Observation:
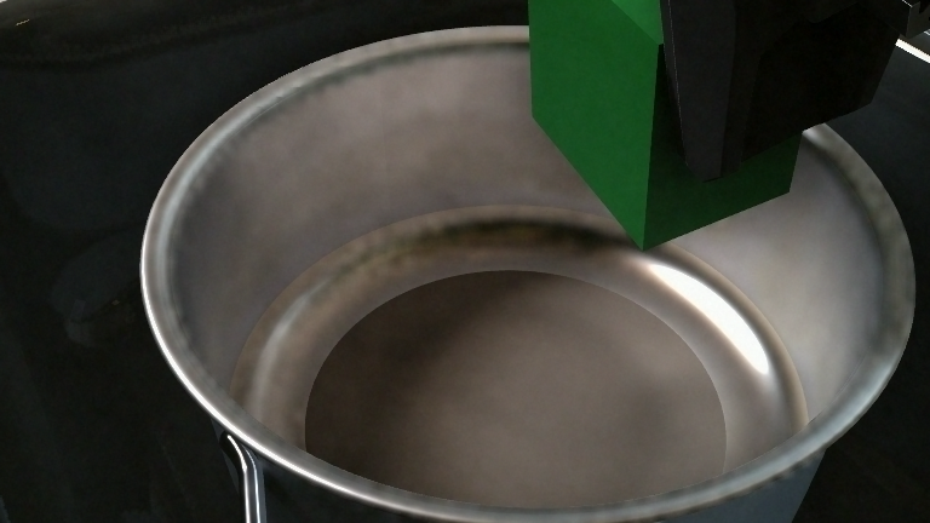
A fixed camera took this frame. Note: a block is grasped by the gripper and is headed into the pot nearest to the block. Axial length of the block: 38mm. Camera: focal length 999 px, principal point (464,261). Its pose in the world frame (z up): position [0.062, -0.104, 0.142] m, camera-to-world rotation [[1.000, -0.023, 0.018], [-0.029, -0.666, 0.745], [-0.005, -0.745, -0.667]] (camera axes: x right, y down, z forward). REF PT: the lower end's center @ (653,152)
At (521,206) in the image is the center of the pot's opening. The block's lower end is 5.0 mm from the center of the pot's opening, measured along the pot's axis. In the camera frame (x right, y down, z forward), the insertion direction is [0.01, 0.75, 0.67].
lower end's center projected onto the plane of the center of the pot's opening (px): (650,176)
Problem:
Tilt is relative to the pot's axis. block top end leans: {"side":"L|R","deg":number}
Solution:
{"side":"L","deg":3}
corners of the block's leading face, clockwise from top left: (532,116), (663,69), (789,192), (642,251)
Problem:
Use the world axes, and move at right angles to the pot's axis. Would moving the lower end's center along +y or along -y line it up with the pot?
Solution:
-y
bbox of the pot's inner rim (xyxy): [159, 31, 892, 506]
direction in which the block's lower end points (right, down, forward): [0.08, 0.67, 0.73]
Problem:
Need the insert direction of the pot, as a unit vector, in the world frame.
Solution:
[0.00, 0.00, -1.00]
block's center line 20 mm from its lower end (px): (662,53)
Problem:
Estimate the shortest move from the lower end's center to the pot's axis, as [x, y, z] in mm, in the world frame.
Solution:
[-22.3, -7.2, 0.0]
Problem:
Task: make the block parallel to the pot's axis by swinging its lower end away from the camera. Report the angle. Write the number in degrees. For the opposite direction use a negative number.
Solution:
-6
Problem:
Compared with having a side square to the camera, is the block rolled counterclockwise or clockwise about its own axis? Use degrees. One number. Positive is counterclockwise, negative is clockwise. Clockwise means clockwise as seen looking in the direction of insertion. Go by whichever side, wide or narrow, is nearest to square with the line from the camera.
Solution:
+35
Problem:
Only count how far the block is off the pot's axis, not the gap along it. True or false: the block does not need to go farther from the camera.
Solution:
True
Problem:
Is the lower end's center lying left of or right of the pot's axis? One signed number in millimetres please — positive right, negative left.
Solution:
+20.7
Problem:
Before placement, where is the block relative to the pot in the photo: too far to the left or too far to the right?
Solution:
It's too far to the right.
